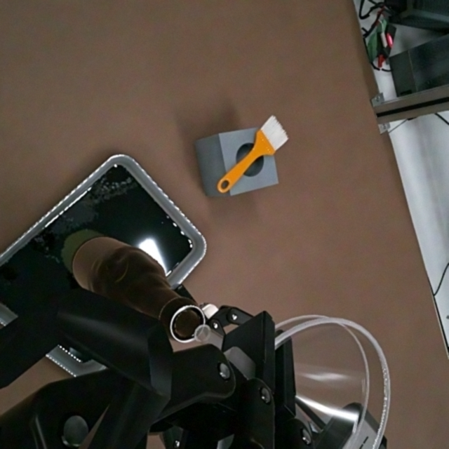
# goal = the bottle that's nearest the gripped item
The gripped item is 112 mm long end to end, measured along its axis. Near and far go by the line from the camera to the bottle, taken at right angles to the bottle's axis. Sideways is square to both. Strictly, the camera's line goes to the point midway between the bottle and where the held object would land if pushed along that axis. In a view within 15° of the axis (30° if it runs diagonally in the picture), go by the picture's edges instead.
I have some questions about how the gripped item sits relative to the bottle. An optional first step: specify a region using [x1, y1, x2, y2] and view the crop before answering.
[150, 270, 250, 370]
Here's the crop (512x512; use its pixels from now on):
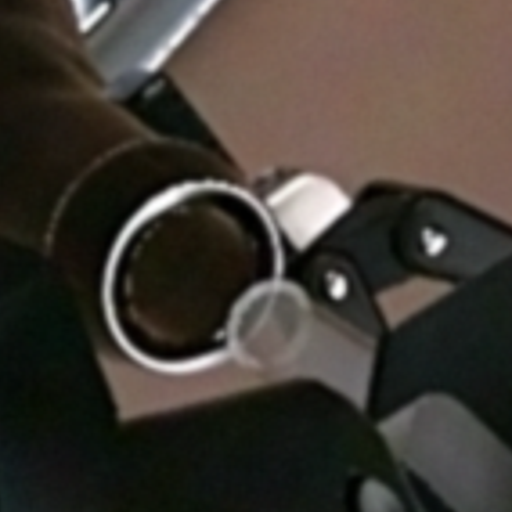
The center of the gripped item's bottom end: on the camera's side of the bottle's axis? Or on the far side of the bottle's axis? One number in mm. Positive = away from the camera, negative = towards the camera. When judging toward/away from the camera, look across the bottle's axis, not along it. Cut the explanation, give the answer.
0.3
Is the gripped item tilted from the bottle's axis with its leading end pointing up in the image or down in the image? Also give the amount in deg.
up, 4 degrees
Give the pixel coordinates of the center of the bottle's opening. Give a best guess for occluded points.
(194, 277)
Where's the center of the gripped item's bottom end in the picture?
(267, 322)
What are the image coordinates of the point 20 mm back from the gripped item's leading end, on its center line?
(334, 383)
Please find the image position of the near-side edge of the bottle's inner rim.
(143, 241)
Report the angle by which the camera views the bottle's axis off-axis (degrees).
30 degrees
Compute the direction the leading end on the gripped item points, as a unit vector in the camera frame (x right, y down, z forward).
[-0.47, -0.12, 0.87]
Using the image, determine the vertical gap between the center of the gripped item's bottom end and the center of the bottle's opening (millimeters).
22.3 mm
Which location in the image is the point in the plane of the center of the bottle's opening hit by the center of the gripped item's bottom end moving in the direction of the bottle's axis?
(198, 274)
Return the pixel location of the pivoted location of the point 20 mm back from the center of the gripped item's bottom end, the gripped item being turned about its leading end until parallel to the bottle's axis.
(339, 373)
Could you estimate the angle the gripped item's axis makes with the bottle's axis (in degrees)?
4 degrees
